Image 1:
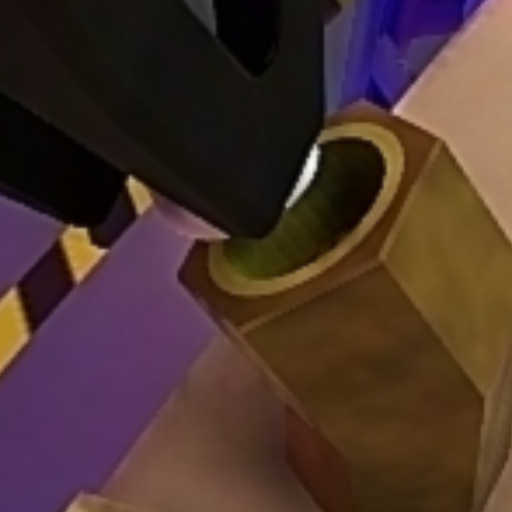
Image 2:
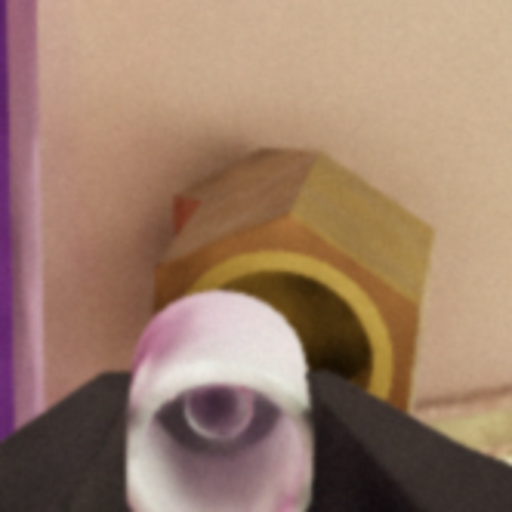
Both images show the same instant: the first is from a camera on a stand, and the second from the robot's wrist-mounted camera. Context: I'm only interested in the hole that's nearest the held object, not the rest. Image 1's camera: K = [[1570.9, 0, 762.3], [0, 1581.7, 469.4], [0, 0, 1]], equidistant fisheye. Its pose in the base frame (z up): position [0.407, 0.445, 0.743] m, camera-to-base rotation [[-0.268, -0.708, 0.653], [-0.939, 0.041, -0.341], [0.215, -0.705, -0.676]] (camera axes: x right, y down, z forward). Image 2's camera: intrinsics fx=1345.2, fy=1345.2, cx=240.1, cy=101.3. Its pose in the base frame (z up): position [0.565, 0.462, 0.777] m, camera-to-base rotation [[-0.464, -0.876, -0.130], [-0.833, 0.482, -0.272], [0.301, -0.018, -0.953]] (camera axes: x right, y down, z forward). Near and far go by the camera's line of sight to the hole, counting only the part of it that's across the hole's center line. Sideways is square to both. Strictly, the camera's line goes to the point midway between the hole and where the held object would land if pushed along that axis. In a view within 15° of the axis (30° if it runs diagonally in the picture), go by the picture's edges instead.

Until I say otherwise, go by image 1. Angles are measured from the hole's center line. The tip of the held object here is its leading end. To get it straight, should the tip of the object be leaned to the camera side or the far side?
Lean it 8.1° to the camera side.
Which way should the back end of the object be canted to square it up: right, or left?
It should be canted left.
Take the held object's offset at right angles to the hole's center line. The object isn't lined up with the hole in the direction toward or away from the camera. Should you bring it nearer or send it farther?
Nearer
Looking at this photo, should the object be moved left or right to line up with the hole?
It should be moved right.
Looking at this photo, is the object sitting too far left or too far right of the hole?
It's sitting too far left.
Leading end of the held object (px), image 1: [239, 179]
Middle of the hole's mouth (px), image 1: [303, 206]
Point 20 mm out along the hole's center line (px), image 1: [184, 48]
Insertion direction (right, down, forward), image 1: [0.33, 0.57, 0.75]
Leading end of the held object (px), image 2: [218, 371]
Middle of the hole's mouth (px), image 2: [279, 357]
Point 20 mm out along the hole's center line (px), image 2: [235, 464]
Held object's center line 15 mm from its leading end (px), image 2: [219, 447]
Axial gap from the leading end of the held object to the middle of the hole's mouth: 4 mm
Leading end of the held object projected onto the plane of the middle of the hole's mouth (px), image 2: [228, 351]
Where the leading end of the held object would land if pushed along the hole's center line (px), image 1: [263, 211]
